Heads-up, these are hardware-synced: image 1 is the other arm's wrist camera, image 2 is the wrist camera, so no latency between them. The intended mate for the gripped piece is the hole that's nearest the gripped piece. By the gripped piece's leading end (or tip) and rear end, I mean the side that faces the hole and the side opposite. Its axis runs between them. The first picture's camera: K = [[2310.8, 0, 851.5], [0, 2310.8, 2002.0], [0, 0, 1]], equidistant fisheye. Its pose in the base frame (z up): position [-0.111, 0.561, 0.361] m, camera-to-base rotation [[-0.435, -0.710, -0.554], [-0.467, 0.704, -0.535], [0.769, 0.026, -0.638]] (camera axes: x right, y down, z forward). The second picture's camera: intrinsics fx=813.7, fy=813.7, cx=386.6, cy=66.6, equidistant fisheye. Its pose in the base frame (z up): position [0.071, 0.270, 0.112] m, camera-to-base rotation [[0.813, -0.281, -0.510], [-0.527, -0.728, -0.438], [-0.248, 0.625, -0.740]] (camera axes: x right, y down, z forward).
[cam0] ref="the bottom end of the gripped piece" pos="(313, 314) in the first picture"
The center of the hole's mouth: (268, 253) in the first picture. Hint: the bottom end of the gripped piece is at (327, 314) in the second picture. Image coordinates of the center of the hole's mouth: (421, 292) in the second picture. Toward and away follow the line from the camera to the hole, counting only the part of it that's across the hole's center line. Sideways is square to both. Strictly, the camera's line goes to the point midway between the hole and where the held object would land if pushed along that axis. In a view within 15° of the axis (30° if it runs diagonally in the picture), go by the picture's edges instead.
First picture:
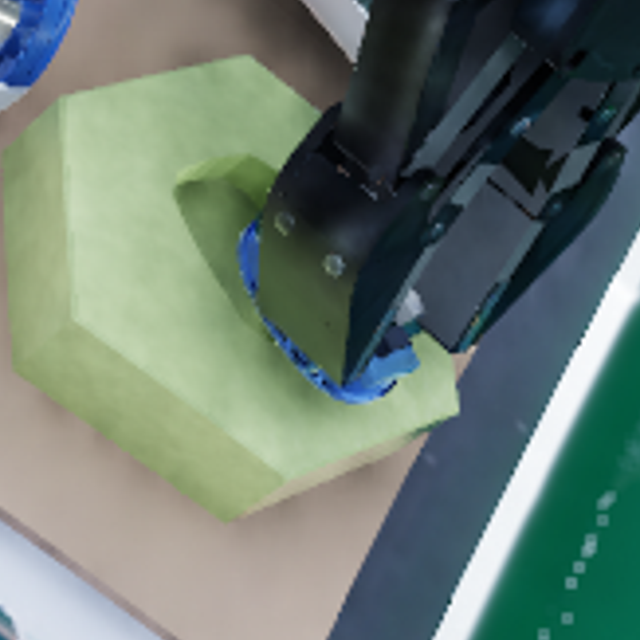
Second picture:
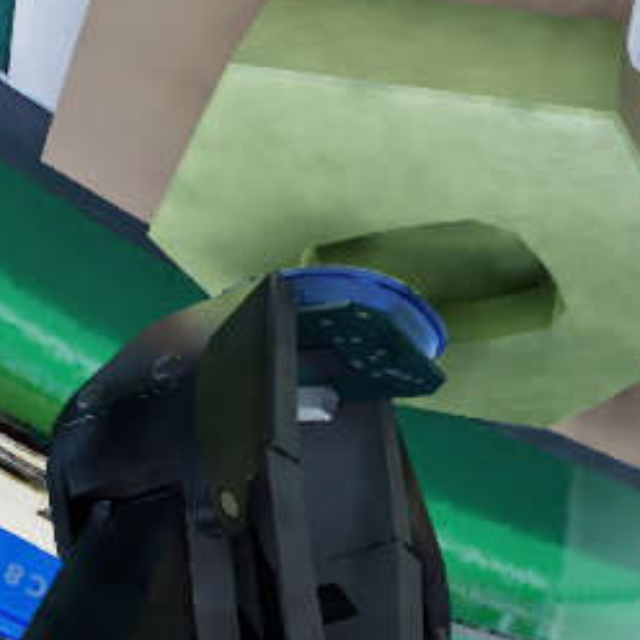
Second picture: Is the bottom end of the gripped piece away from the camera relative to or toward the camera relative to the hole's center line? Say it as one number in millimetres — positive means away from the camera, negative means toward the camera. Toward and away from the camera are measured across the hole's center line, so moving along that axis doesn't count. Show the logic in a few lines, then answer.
The second picture: leading end at (327, 314), hole at (421, 292)
The first picture: leading end at (313, 314), hole at (268, 253)
Let g be the gap along the axis, d the offset away from the second picture's camera, and s the offset to the right in the second picture
s ≈ -15.3 mm
In the second picture it looks 8.9 mm out along the axis: 0.83 g + 0.55 d + 0.03 s = 8.9
In the first picture it looks 16.5 mm across the axis (right is positive): 0.85 d - 0.53 s = 16.5
Solving: g = 4.7 mm, d = 9.9 mm
Final answer: 9.9

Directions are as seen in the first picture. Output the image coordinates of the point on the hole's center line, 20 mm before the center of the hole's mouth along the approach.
(330, 207)

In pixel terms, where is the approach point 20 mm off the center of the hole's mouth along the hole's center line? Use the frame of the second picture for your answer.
(394, 385)

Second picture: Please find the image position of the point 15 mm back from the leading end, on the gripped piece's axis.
(303, 380)

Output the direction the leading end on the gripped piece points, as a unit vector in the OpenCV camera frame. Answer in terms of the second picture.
[0.25, -0.61, 0.75]

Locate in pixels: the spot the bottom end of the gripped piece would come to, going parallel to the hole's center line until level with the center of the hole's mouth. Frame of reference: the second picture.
(334, 294)

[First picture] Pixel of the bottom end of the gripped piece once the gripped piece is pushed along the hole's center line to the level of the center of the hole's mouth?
(298, 325)

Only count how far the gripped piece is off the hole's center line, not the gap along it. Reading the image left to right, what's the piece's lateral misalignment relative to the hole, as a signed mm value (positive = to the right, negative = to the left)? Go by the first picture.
+16.7 mm

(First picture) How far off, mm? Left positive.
-16.7 mm
